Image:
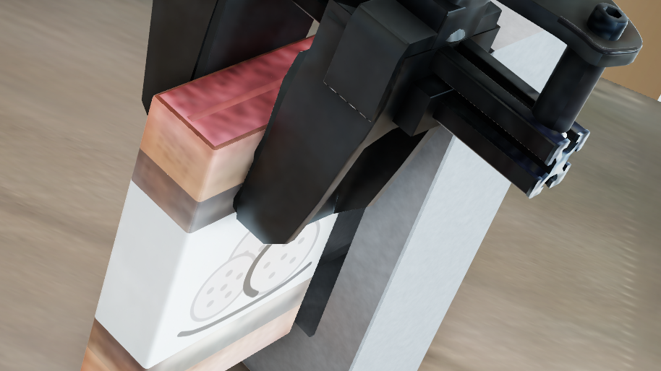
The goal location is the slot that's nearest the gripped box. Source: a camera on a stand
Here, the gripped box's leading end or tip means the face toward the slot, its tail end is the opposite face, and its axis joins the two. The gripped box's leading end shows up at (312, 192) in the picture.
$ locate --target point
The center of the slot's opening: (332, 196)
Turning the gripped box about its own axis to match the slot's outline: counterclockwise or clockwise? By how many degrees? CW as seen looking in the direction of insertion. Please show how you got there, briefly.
Across its leading end, its midline runs from (286, 168) to (339, 215)
Matched to the slot, that would run from (286, 168) to (339, 216)
So it's rolled about 0°
Answer: 0 deg

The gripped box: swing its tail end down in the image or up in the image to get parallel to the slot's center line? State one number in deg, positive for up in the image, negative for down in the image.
1

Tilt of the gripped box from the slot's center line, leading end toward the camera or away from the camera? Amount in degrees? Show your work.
If it were straight, the gripped box would be seen about 52° from end-on
It's seen about 49° from end-on
Its tail end leans 52 - 49 = 3° toward the camera, so its leading end points away from the camera
Answer: Away, 3 deg

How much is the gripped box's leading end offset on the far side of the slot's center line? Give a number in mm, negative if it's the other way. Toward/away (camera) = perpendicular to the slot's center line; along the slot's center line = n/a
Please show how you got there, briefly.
Leading end at (312, 192), slot at (332, 196)
Gap along the axis ≈ 4.0 mm
Pushed straight in, it lands at (326, 185)
Its miss has a component of 0.8 px away from the camera
Scale that way ≈ 3.02 px/mm
Offset = 0.8 / 3.02 = 0.3 mm
Answer: 0.3

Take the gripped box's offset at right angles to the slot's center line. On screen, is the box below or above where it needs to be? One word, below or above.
above

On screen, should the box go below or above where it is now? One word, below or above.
below
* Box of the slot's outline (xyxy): [264, 26, 417, 340]
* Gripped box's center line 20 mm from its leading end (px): (242, 226)
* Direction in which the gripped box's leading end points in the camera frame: [0.65, -0.34, 0.68]
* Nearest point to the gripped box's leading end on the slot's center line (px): (318, 203)
